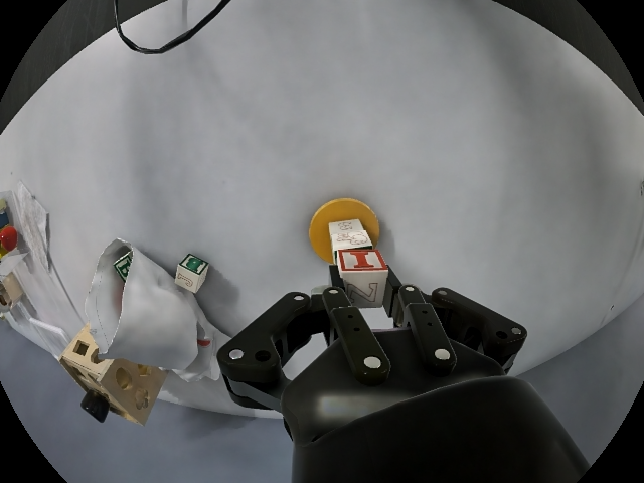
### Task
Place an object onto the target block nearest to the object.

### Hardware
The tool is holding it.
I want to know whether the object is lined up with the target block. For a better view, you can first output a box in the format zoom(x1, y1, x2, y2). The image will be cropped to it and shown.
zoom(310, 200, 420, 310)
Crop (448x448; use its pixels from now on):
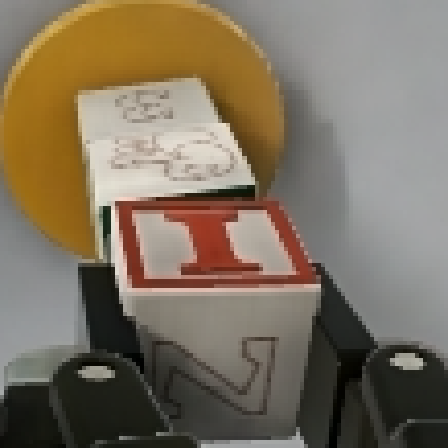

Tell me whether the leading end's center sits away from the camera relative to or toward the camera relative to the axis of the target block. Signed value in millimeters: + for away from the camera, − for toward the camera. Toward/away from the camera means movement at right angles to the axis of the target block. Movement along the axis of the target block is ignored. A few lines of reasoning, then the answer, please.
Leading end at (190,273), target block at (183,263)
Gap along the axis ≈ 7.9 mm
Pushed straight on, it lands at (184,252)
Its miss has a component of 10.8 px toward the camera
Scale that way ≈ 4.53 px/mm
Offset = 10.8 / 4.53 = 2.4 mm
=> -2.4

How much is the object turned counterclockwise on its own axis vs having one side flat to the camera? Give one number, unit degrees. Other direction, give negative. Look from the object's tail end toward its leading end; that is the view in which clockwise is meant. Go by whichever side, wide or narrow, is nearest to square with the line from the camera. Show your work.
Across its leading end, its midline runs from (108,274) to (271,271)
Square to the camera, that would run from (111,296) to (270,249)
So it's rolled about 18° clockwise
=> -18

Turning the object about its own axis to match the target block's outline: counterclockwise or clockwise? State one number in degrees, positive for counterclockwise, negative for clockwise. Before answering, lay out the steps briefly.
Across its leading end, its midline runs from (108,274) to (271,271)
Matched to the target block, that would run from (108,284) to (271,261)
So it's rolled about 8° clockwise
=> +8
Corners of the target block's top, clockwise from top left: (95,203), (258,181), (264,317), (113,339)
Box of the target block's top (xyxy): [95, 181, 264, 339]
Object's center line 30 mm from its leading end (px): (218,370)
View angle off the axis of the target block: 31 degrees
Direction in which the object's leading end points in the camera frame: [-0.02, -0.41, 0.91]
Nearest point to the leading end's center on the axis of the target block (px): (189,285)
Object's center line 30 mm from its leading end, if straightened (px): (217,370)
